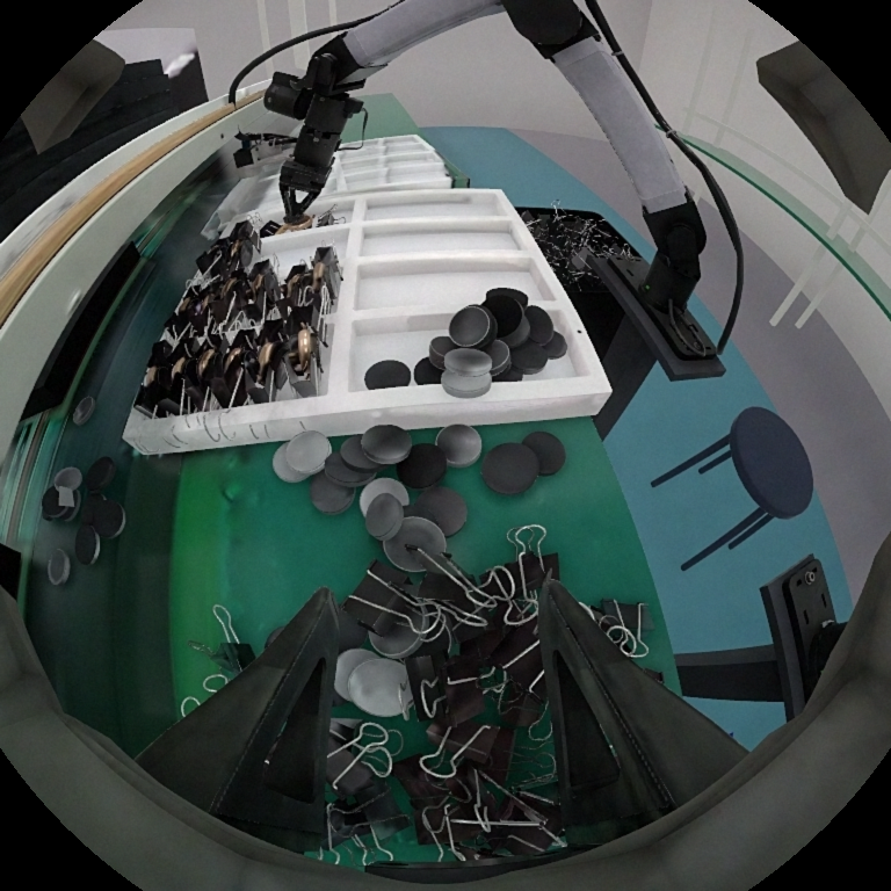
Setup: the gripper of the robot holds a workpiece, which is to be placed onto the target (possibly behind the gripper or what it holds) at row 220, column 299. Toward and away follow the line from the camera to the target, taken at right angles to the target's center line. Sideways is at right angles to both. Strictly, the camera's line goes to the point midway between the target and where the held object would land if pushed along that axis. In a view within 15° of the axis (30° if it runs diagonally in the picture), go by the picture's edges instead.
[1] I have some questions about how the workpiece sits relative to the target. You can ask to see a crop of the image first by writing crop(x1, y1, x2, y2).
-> crop(240, 150, 360, 270)
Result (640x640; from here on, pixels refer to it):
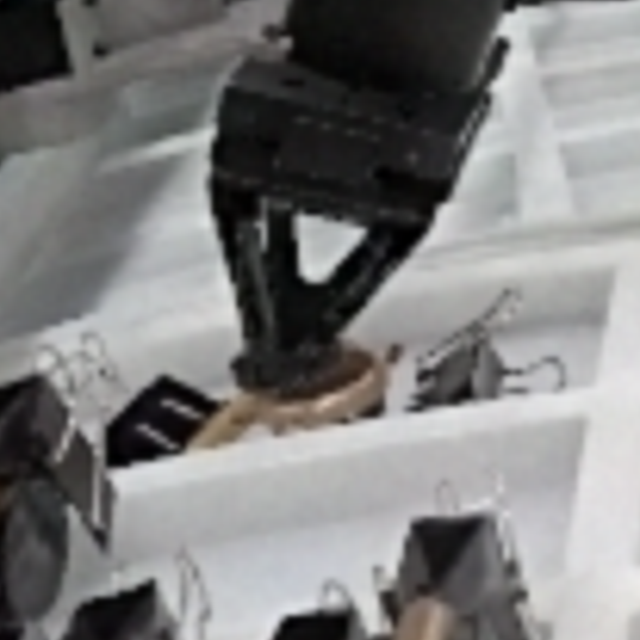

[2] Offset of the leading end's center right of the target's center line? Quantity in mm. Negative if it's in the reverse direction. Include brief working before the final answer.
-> Leading end at (291, 368), target at (316, 376)
Gap along the axis ≈ 2.0 mm
Pushed straight on, it lands at (293, 374)
Its miss has a component of 22.7 px left
Scale that way ≈ 3.43 px/mm
Offset = 22.7 / 3.43 = 6.6 mm
Answer: -6.6

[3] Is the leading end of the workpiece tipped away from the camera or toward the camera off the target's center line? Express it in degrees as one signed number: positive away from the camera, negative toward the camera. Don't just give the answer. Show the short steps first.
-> If it were straight, the workpiece would be seen about 68° from end-on
It's seen about 68° from end-on
Its tail end leans 68 - 68 = 0°
Answer: 0
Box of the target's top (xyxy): [252, 347, 381, 407]
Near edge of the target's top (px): (323, 400)
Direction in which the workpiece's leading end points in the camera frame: [-0.02, 0.50, 0.87]
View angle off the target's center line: 67°
